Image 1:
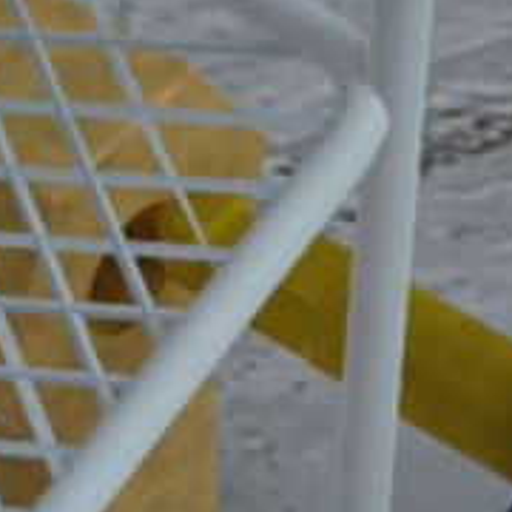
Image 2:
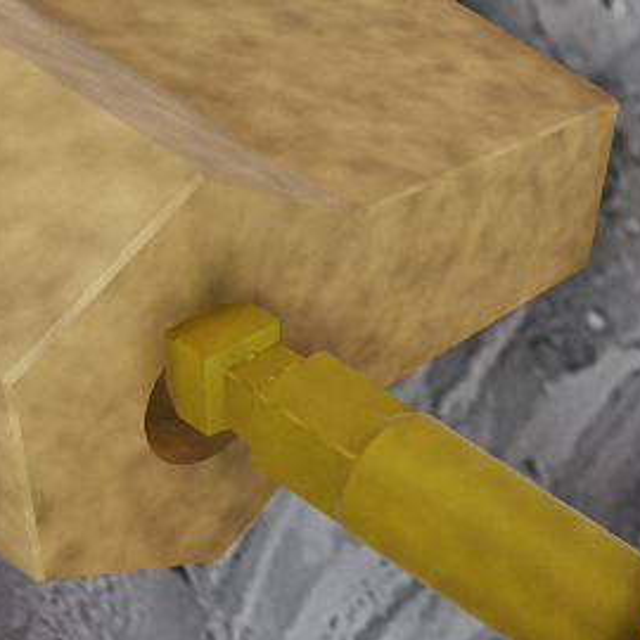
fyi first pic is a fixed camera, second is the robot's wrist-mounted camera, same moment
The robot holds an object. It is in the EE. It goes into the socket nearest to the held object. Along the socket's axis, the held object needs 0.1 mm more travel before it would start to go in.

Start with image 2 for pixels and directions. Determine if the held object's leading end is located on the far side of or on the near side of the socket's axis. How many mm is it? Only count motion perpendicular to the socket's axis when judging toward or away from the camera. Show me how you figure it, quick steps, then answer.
Image 2: leading end at [192, 344], socket at [212, 393]
Image 1: leading end at [175, 216], socket at [134, 269]
Let g be the gap along the axis, d the offset away from image 2's camera, and s the offset downward in image 2
s ≈ -2.6 mm
In image 2 it looks -3.4 mm out along the axis: 0.83 g + 0.55 d + 0.01 s = -3.4
In image 1 it looks -6.5 mm across the axis (down is positive): 1.0 d + 0.09 s = -6.5
Solving: g = 0.1 mm, d = -6.3 mm
Answer: Near side, 6.3 mm
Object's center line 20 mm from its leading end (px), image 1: [337, 310]
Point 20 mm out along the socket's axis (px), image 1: [297, 361]
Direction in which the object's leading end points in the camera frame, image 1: [-0.77, -0.48, 0.42]
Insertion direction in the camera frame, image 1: [-0.78, -0.46, 0.42]
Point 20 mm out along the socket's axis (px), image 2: [389, 511]
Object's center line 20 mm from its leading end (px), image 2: [379, 467]
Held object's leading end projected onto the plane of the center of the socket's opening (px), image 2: [191, 344]
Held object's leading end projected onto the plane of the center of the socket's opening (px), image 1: [175, 216]

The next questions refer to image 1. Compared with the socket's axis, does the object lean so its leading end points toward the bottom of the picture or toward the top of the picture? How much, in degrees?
Up, 1°

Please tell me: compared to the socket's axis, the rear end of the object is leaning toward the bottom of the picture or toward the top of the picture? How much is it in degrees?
Down, 1°

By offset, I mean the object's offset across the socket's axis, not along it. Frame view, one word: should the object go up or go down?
down
